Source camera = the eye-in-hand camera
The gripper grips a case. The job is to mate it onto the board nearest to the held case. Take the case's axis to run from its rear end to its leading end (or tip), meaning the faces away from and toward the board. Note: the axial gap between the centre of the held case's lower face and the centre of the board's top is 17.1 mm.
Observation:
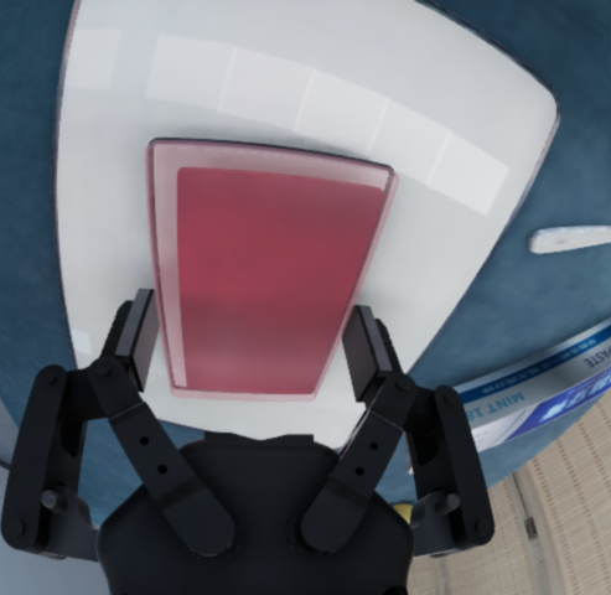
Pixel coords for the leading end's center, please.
(254, 304)
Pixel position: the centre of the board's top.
(258, 285)
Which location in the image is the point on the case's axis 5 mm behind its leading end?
(254, 312)
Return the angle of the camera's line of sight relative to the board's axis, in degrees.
34
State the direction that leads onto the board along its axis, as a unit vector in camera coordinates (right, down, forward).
[0.01, -0.59, 0.81]
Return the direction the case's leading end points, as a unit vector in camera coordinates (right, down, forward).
[-0.06, -0.64, 0.77]
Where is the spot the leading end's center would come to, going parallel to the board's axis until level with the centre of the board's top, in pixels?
(257, 283)
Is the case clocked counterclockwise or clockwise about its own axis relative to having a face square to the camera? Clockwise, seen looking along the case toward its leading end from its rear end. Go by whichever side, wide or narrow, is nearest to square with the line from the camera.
Clockwise
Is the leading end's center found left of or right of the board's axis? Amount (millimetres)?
0.6 mm left
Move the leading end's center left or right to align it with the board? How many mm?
0.6 mm right
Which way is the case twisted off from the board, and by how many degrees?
Counterclockwise, 8°
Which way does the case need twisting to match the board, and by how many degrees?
Clockwise, 8°
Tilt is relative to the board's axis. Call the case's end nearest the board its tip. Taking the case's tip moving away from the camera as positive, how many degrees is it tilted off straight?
-3°
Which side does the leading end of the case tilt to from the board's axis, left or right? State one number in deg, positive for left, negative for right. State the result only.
5
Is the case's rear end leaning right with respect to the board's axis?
Yes
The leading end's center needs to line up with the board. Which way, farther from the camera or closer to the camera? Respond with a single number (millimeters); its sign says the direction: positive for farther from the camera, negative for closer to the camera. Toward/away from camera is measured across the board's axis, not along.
1.2
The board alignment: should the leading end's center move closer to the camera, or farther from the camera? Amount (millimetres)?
1.2 mm farther
